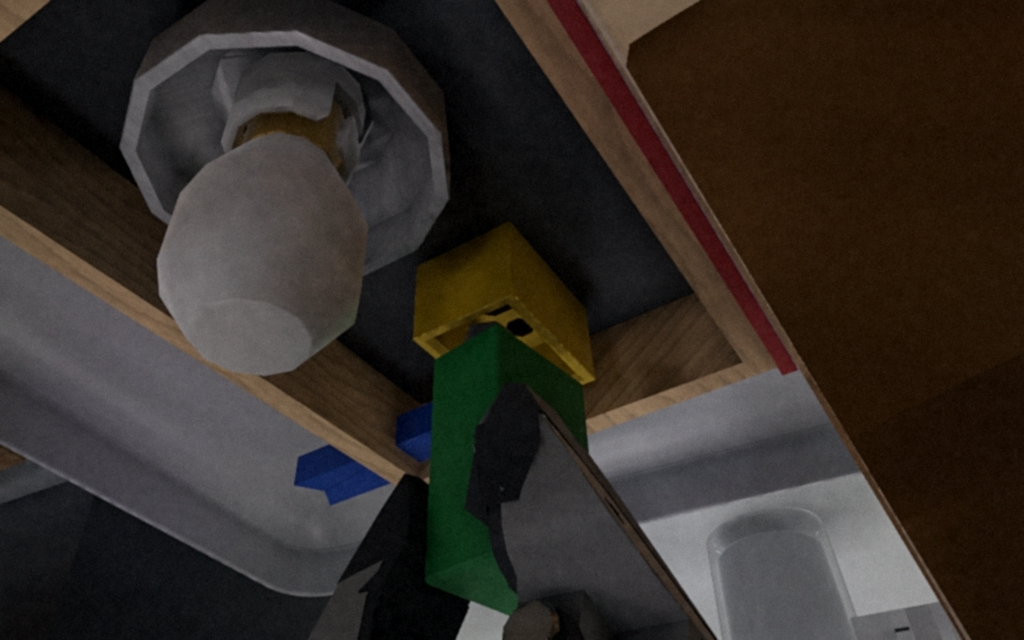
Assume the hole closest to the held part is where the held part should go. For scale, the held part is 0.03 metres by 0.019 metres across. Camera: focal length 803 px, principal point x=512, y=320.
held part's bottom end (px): x=504, y=345
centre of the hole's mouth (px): x=507, y=360
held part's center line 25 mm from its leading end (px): x=507, y=442
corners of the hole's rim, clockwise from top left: x=427, y=341, x=509, y=304, x=582, y=378, x=505, y=408
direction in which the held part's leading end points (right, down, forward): [-0.03, -0.77, 0.64]
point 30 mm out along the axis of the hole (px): x=512, y=473
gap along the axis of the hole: 3.1 mm
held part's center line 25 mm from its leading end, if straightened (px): x=509, y=441
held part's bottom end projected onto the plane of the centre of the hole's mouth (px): x=504, y=335
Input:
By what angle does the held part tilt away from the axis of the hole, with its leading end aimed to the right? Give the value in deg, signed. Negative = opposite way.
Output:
1
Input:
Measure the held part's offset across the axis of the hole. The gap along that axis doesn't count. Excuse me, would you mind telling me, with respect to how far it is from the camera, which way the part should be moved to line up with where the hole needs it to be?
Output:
Farther from the camera
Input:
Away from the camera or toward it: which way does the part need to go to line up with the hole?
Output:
away
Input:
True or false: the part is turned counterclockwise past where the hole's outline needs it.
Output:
True
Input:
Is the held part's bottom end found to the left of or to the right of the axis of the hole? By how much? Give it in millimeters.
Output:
0.4 mm left
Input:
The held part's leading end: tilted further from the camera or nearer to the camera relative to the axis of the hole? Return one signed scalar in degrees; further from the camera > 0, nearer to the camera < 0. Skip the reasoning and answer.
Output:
0
